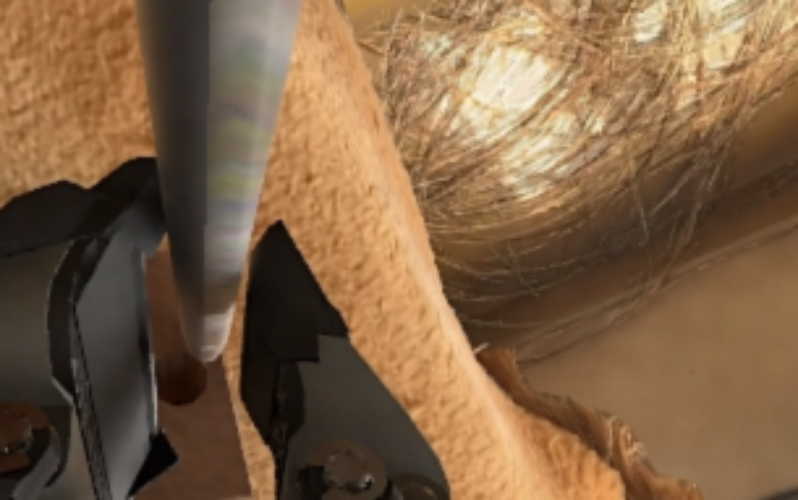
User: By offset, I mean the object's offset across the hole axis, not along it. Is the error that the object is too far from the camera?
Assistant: Yes
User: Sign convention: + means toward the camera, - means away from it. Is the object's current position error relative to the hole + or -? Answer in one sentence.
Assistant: The error is -.
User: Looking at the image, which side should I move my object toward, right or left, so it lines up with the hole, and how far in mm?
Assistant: Left, 7.7 mm
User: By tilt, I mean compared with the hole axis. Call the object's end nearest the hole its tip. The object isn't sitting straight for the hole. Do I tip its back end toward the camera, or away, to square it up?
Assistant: Away
